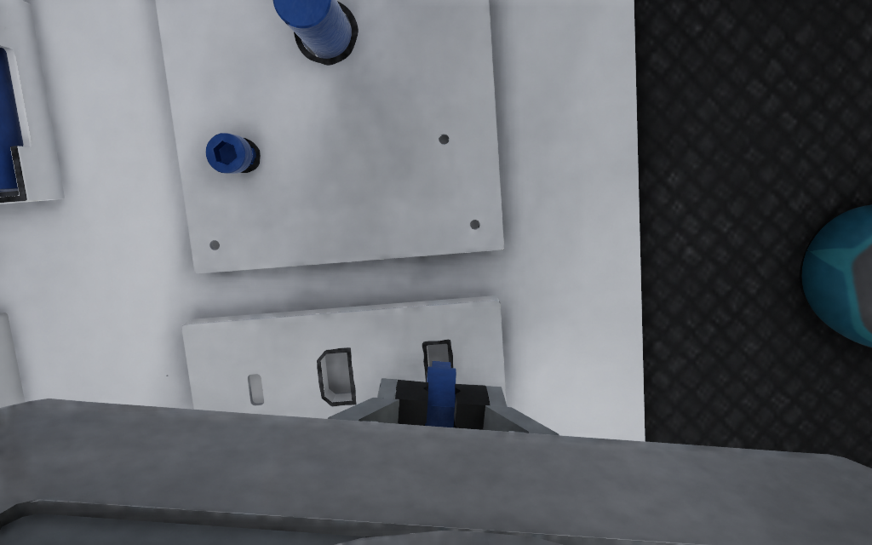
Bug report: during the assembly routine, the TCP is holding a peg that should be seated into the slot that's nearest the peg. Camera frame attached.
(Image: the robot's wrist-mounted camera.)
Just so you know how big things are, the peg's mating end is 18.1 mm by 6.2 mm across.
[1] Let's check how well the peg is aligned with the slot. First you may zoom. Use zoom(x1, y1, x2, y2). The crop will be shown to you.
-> zoom(360, 290, 500, 430)
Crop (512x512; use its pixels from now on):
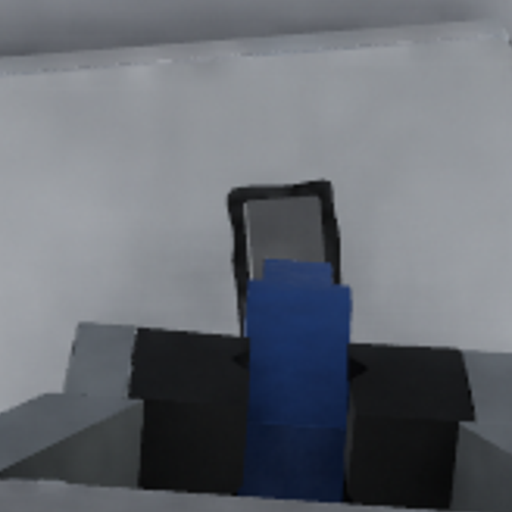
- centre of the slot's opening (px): (289, 293)
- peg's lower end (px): (290, 352)
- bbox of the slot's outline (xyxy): [242, 195, 334, 390]
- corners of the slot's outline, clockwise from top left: (242, 201), (320, 195), (334, 385), (257, 390)
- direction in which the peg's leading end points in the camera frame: [0.01, -0.22, 0.98]
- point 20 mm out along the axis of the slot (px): (290, 366)
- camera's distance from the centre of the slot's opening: 21.5 cm
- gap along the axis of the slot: 12.1 mm
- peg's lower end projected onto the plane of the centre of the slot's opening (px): (289, 309)
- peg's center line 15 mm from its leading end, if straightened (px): (292, 413)
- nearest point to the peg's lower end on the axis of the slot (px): (290, 336)
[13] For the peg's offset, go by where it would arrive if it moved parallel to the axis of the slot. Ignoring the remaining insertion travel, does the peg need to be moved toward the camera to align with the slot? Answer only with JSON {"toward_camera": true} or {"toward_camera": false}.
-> {"toward_camera": true}
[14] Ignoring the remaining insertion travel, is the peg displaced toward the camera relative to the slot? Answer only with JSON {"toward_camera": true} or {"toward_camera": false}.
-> {"toward_camera": false}
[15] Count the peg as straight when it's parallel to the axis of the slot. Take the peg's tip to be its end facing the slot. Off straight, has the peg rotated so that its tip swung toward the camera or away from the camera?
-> Toward the camera
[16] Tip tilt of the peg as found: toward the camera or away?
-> As found, the tip is tilted 3° toward the camera.
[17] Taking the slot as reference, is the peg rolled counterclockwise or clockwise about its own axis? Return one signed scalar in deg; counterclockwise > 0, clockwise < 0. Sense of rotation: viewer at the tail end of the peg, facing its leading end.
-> -8
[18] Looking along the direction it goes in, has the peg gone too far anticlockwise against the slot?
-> No
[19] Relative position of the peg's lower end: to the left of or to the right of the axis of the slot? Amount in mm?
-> 0.1 mm right
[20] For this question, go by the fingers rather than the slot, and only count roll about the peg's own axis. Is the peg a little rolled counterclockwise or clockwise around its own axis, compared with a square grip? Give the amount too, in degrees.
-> 1 degree counterclockwise
